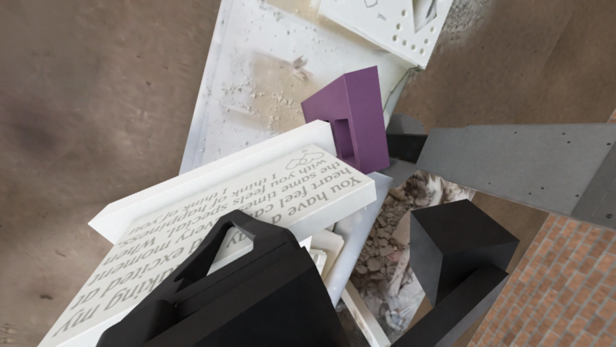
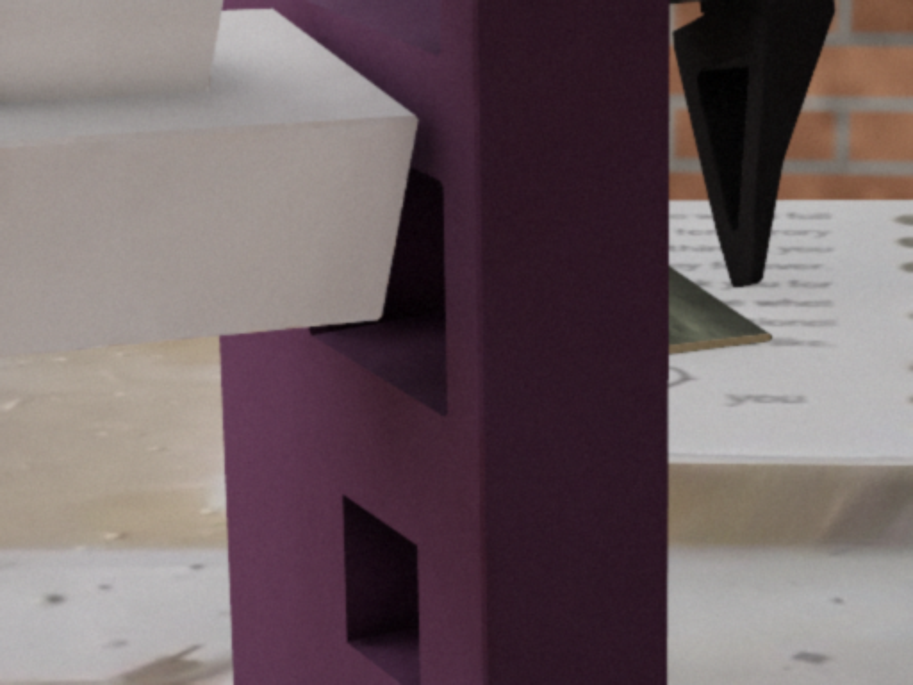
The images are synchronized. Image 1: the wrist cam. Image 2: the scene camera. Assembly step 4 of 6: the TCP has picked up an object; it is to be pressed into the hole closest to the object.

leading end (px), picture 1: (327, 137)
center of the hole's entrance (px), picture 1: (328, 137)
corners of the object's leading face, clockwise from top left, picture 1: (317, 119), (330, 122), (337, 156), (325, 149)
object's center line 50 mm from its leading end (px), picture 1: (294, 151)
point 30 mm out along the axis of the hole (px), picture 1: (308, 143)
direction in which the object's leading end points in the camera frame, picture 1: [0.89, -0.42, 0.21]
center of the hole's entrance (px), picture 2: (372, 262)
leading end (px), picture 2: (328, 161)
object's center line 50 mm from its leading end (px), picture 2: (49, 180)
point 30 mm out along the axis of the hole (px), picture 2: (204, 290)
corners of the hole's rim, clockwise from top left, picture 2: (301, 113), (443, 182), (447, 418), (308, 334)
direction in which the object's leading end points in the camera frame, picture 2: [0.83, -0.09, 0.55]
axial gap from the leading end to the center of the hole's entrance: 5.8 mm
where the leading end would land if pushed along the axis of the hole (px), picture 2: (360, 156)
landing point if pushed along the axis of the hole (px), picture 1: (331, 136)
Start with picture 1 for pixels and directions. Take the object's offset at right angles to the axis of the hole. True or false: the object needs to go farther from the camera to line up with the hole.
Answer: True
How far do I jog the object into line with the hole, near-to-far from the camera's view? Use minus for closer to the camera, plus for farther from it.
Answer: +17.3 mm
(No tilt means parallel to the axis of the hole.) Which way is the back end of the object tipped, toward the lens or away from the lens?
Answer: Toward the lens
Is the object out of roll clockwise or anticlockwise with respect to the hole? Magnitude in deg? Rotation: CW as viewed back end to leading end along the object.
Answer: clockwise, 11°
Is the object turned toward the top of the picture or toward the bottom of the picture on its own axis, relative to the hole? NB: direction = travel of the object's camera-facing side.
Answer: down
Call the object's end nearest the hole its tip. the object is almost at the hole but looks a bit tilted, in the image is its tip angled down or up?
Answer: its tip is angled up.
